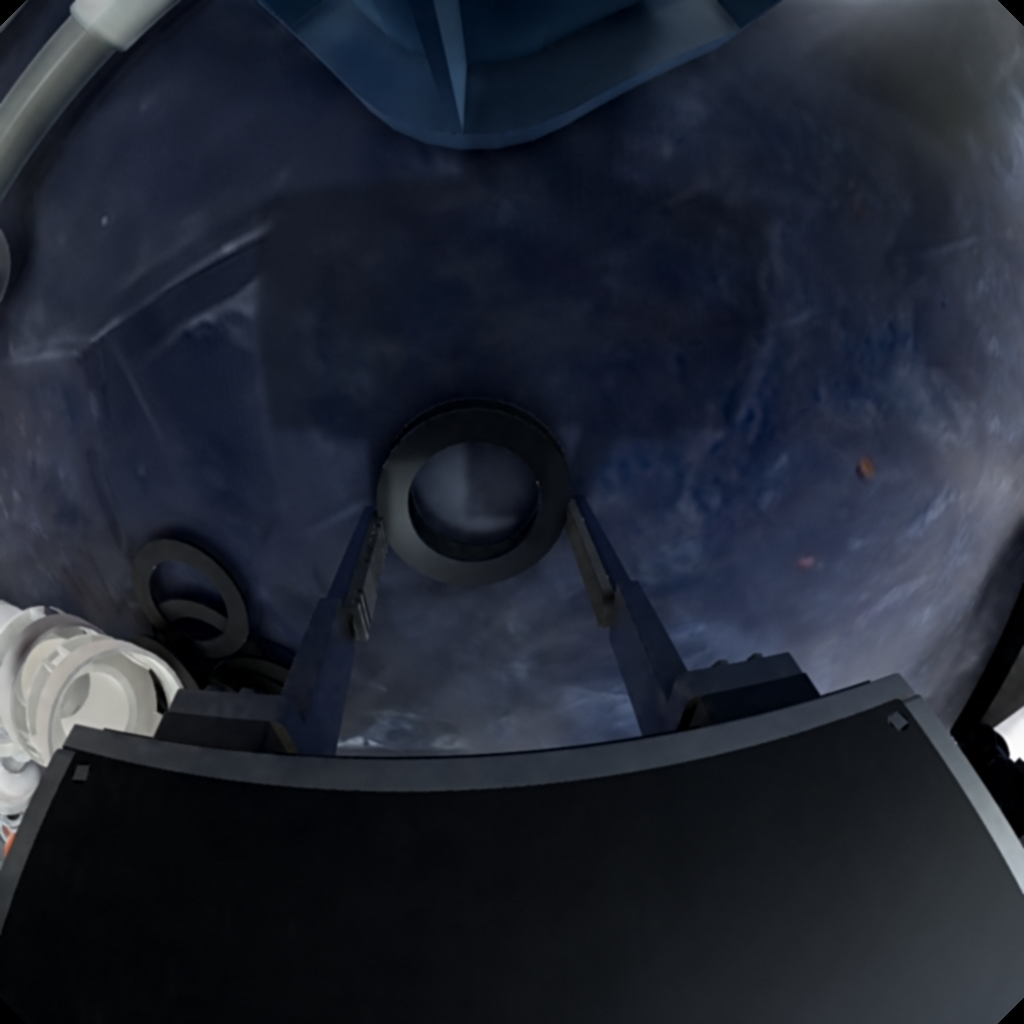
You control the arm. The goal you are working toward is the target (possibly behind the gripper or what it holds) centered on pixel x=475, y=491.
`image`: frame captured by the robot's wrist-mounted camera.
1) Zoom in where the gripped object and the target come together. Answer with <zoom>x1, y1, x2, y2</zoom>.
<zoom>340, 290, 730, 680</zoom>
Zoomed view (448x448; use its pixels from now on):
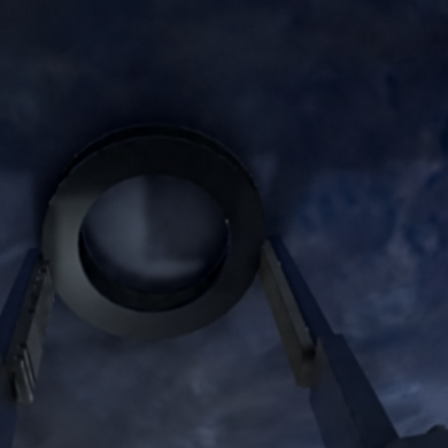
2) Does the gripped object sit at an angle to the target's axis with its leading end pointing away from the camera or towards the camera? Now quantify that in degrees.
1° away
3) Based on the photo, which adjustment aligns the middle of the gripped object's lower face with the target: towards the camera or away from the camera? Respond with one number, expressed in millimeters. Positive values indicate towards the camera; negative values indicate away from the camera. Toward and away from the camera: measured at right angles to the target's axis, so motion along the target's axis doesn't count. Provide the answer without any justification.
2
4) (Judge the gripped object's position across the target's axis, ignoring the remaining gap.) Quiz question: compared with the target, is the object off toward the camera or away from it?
Away from it
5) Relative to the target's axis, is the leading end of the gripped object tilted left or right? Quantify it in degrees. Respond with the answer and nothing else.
5° left
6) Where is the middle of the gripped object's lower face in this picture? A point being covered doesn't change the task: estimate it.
(154, 244)
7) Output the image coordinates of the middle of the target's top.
(155, 231)
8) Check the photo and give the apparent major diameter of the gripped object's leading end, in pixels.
221
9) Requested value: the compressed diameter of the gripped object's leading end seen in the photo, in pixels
198
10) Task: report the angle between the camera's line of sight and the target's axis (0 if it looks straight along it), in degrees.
26
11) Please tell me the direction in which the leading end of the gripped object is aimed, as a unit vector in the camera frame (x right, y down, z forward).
[-0.13, -0.45, 0.88]
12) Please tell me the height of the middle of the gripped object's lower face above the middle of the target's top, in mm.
4
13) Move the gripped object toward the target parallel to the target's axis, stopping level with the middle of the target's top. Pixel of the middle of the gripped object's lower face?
(154, 237)
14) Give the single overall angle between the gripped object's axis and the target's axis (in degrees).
6
